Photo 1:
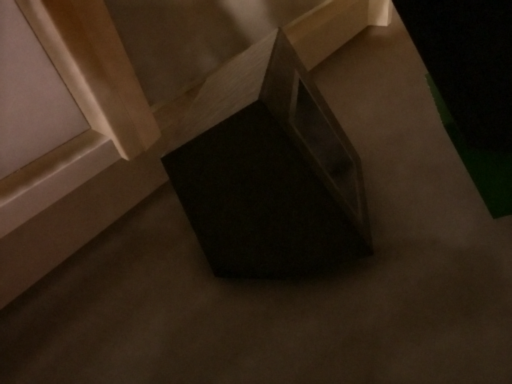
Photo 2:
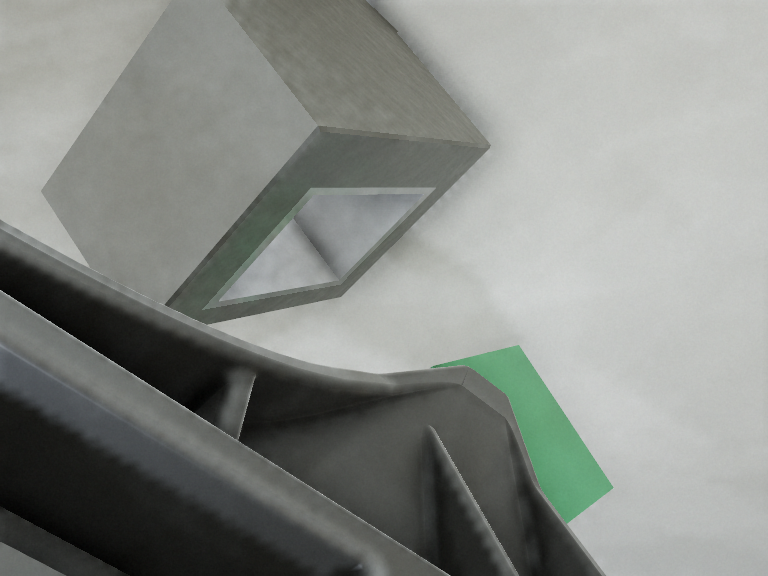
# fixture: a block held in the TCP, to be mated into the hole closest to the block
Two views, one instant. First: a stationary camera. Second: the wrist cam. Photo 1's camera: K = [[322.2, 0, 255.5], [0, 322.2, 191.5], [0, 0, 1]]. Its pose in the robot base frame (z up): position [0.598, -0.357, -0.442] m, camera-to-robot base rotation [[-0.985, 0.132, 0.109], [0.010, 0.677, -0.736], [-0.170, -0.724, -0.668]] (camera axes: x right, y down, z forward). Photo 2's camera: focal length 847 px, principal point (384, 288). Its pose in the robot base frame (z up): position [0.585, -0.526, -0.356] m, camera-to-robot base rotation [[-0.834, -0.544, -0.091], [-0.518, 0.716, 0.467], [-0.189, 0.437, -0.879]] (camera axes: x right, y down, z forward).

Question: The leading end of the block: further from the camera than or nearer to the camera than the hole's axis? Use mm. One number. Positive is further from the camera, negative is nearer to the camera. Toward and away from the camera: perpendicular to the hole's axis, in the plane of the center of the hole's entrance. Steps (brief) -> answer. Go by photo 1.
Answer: Photo 1: leading end at (458, 147), hole at (329, 147)
Photo 2: leading end at (434, 388), hole at (328, 244)
Let g be the gap along the axis, d the offset away from photo 1's camera, and s the offset downward in photo 1
s ≈ 15.3 mm
In photo 1 it looks 33.3 mm out along the axis: 0.97 g + 0.25 d - 0.02 s = 33.3
In photo 2 it looks -0.1 mm across the axis (right is positive): 0.99 d - 0.15 s = -0.1
Solving: g = 34.1 mm, d = 2.2 mm
Answer: +2.2
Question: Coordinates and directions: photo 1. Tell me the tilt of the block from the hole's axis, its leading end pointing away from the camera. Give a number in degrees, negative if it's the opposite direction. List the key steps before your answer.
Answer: If it were straight, the block would be seen about 93° from end-on
It's seen about 87° from end-on
Its back end leans 93 - 87 = 6° nearer to the camera, so its leading end points further from the camera
Answer: +6
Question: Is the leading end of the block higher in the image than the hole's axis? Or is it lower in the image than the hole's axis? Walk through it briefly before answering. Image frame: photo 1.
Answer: Leading end at (458, 147), hole at (329, 147)
Gap along the axis ≈ 34.2 mm
Pushed straight in, it lands at (348, 188)
Its miss has a component of 44.8 px toward the bottom of the picture
Scale that way ≈ 2.94 px/mm
Offset = 44.8 / 2.94 = 15.2 mm
Answer: lower
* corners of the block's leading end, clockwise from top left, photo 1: (424, 74), (469, 161), (493, 219), (443, 126)
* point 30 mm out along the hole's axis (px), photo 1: (422, 105)
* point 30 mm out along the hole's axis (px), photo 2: (416, 362)
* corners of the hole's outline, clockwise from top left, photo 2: (313, 195), (424, 193), (339, 280), (217, 301)
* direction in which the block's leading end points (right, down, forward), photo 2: [-0.51, -0.81, 0.29]
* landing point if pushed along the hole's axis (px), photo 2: (341, 262)
